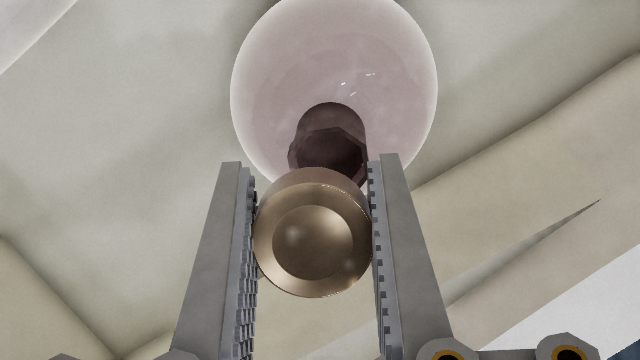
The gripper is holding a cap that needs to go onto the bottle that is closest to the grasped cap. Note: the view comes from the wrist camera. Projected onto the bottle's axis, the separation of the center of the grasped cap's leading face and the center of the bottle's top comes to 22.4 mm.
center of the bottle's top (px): (328, 166)
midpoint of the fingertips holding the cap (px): (312, 200)
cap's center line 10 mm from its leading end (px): (313, 236)
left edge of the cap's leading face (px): (256, 217)
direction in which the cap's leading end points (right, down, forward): [0.01, -0.29, 0.96]
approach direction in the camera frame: [0.04, -0.39, 0.92]
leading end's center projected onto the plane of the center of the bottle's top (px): (317, 186)

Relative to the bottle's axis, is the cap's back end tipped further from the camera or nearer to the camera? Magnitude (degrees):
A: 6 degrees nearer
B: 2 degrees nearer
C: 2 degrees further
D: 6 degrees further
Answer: A

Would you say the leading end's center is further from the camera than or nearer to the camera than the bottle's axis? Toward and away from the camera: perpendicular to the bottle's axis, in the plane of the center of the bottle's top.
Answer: further

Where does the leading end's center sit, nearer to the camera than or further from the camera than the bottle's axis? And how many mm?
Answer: further, 6.5 mm

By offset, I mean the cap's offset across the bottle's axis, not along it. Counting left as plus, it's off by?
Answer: 2.7 mm

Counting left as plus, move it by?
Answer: -2.7 mm
